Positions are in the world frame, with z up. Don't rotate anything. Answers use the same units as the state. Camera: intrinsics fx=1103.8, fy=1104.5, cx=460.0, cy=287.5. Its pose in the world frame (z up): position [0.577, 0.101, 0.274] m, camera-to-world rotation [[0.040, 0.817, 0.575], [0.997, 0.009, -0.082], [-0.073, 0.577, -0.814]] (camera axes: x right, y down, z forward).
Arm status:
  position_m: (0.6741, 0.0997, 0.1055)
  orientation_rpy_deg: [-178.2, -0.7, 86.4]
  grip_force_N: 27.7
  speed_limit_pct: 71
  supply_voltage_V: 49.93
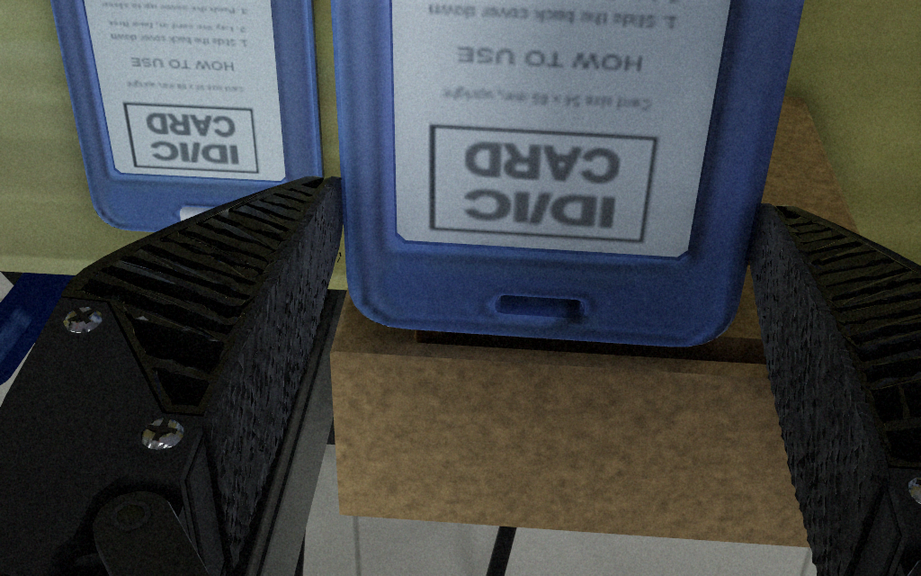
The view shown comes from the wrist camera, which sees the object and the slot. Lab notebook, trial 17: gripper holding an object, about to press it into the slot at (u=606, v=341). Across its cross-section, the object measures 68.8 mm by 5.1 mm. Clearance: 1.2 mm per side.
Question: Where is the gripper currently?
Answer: (0.6741, 0.0997, 0.1055)
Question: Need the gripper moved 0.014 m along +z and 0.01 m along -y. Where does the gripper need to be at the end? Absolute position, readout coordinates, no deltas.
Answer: (0.6741, 0.0897, 0.1195)
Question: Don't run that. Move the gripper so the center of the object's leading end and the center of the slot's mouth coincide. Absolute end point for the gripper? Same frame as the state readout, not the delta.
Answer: (0.6782, 0.1123, 0.1027)
